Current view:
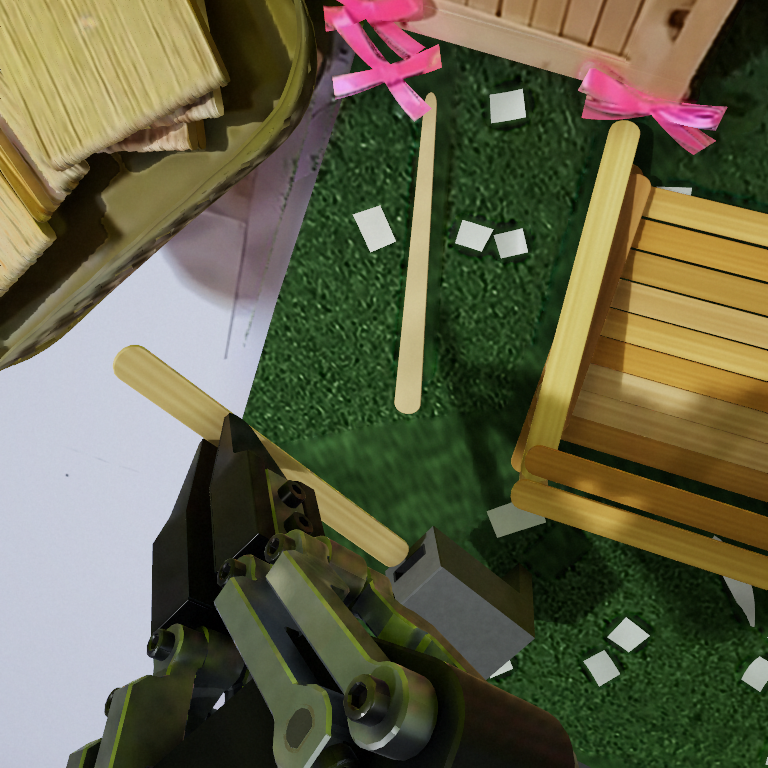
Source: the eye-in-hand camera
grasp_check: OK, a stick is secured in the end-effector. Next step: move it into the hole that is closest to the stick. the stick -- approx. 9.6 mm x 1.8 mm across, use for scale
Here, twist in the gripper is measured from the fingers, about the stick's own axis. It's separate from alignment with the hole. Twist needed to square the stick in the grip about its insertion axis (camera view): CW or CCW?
CW

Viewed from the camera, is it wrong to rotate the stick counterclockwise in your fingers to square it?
Yes

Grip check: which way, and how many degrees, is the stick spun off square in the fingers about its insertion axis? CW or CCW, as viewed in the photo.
CCW 14°

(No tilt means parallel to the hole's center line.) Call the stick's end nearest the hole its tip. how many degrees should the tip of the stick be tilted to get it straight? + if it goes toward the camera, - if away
+16°

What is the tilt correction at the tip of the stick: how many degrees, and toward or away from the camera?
16° toward the camera

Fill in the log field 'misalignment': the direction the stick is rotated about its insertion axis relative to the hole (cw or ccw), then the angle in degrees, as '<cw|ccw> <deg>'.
ccw 13

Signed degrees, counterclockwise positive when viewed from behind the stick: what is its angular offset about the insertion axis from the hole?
+13
